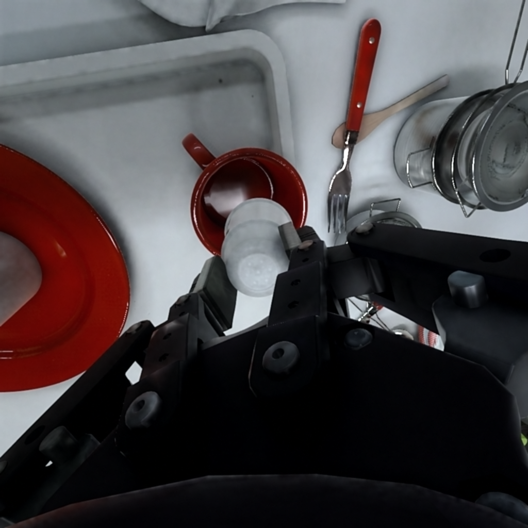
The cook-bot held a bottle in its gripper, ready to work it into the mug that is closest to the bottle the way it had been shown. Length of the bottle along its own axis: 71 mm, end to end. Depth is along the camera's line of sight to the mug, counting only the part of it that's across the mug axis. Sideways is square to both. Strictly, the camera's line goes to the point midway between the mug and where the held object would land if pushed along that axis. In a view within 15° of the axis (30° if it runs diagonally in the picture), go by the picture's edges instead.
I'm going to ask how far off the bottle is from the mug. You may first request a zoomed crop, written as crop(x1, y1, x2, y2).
crop(130, 100, 360, 330)
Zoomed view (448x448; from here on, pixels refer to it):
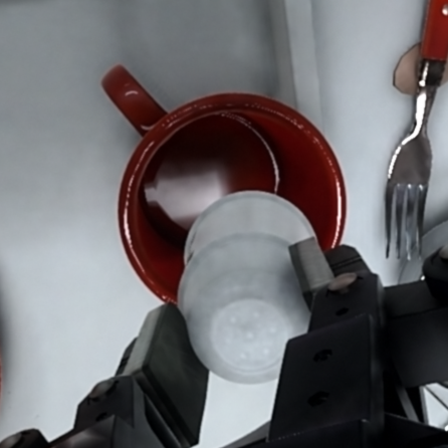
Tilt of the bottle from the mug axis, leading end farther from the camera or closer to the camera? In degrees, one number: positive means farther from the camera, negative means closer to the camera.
7
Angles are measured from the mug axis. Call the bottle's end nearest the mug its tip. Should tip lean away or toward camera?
toward
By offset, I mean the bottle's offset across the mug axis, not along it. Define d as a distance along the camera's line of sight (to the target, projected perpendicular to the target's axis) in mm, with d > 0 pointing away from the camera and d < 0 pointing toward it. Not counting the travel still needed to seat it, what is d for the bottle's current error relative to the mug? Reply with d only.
4.4
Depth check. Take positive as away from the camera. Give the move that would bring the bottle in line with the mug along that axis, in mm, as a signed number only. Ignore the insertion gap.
-4.4
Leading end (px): [252, 258]
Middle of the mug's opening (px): [238, 217]
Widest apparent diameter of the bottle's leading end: 134 px
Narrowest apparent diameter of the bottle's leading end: 129 px
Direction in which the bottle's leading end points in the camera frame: [-0.01, -0.35, 0.94]
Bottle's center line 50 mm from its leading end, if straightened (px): [283, 313]
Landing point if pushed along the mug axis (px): [236, 231]
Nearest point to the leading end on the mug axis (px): [253, 242]
